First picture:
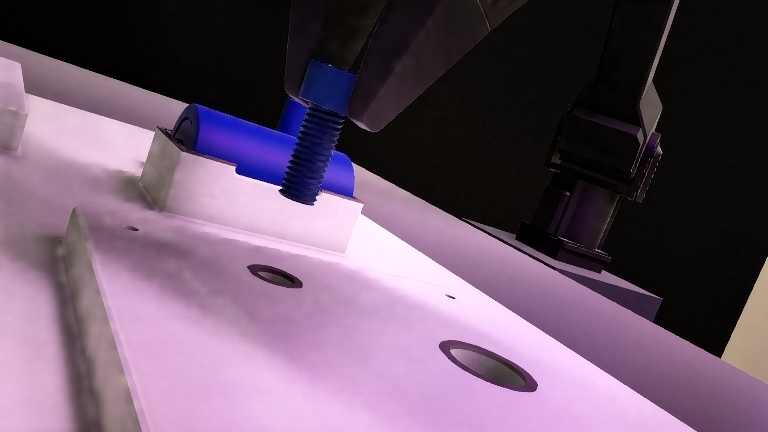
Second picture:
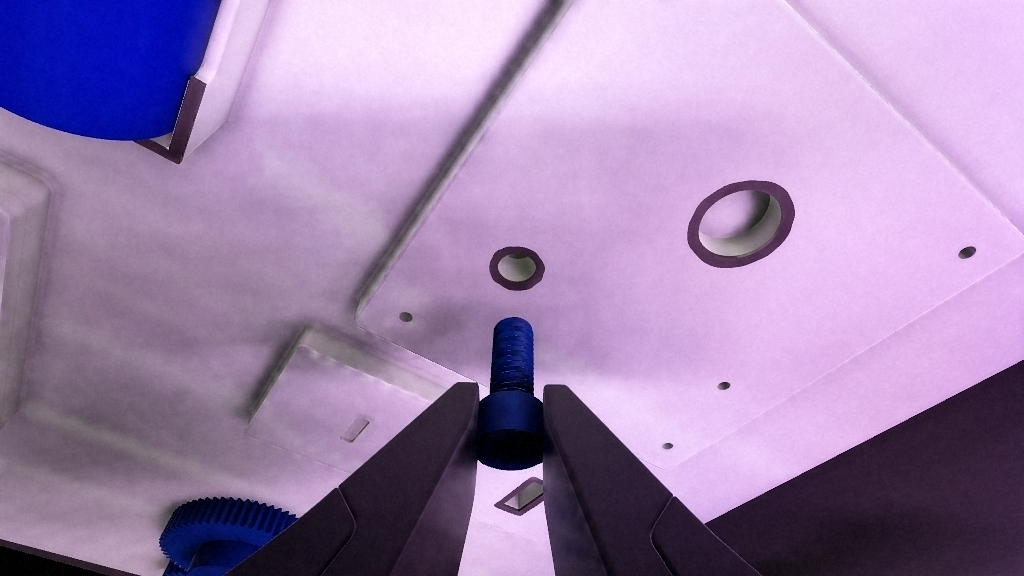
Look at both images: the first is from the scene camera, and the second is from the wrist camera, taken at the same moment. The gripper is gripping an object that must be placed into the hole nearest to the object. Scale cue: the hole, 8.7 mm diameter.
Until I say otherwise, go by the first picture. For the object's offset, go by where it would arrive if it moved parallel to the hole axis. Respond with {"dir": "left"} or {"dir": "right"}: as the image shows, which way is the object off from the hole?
{"dir": "left"}
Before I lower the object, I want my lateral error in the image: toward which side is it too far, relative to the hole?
The left.
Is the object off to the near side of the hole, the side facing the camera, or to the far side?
near
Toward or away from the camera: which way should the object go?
Away from the camera
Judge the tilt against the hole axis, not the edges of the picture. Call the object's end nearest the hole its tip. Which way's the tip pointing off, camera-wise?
Away from the camera.
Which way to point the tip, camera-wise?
Toward the camera.
